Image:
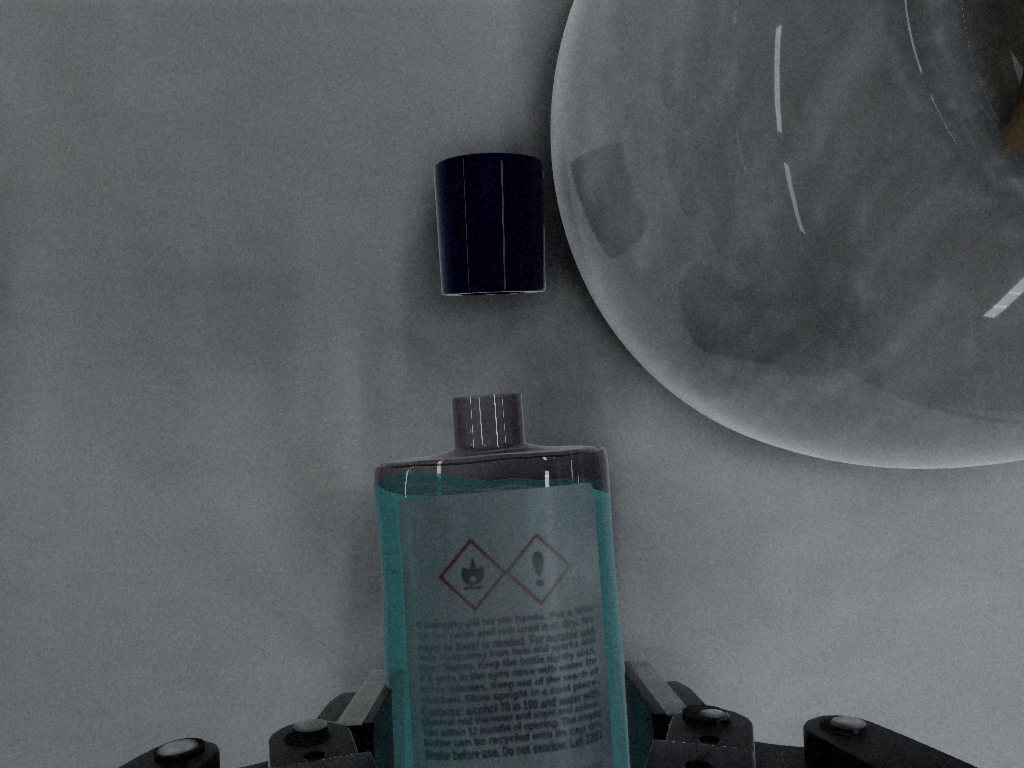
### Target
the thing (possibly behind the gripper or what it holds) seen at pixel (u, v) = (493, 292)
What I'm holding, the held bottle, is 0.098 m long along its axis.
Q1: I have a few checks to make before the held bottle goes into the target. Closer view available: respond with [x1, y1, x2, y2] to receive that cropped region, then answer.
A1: [200, 170, 660, 630]
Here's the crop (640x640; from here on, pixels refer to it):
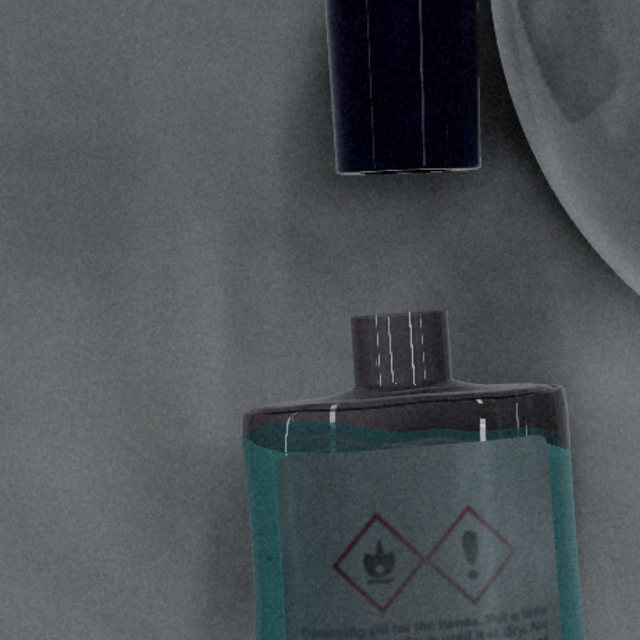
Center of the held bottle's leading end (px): [398, 314]
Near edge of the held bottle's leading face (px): [397, 312]
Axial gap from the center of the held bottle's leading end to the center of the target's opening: 22 mm
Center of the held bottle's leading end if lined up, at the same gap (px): [417, 311]
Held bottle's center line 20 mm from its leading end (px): [408, 445]
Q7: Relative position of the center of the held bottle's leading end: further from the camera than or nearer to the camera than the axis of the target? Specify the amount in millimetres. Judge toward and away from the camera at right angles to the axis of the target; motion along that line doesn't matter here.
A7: Hard to tell from this view: somewhere between 17 mm nearer and 5 mm further. A closer look or another angle would help.
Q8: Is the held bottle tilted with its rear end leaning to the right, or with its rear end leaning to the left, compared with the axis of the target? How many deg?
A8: 1° right
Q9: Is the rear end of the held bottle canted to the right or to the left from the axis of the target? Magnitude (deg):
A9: 1° right
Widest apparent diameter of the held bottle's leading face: 98 px
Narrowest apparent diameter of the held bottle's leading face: 4 px
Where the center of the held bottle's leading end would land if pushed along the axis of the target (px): [389, 170]
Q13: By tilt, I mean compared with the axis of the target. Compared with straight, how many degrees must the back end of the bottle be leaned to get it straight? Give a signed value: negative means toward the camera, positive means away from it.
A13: +8°
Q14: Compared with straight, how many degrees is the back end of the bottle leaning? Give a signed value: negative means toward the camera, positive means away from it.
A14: -8°
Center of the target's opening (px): [408, 170]
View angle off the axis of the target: 88°
